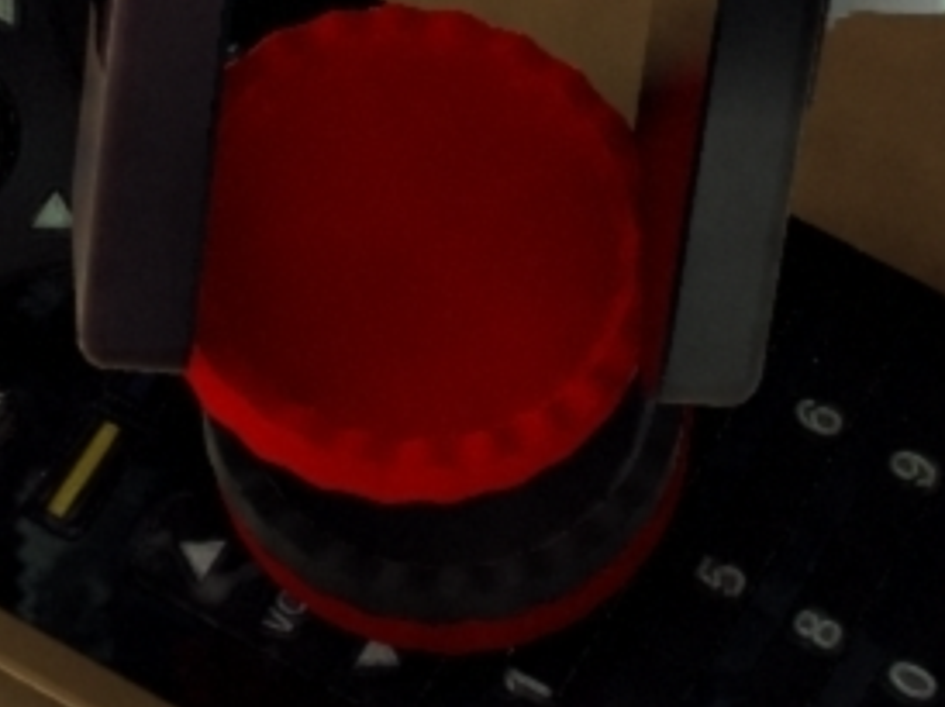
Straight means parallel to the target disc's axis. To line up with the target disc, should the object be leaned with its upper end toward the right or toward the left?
Its upper end should be leaned toward the left.
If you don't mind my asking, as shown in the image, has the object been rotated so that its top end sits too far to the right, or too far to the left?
Its top end sits 7° too far to the right.
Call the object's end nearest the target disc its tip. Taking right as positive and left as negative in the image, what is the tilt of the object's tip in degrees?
-7°
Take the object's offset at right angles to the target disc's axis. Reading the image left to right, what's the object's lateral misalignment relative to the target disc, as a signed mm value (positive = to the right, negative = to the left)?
-3.1 mm
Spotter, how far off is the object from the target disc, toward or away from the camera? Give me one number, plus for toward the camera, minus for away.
+1.1 mm
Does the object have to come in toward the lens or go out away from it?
out
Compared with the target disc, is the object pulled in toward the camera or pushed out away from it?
Pulled in
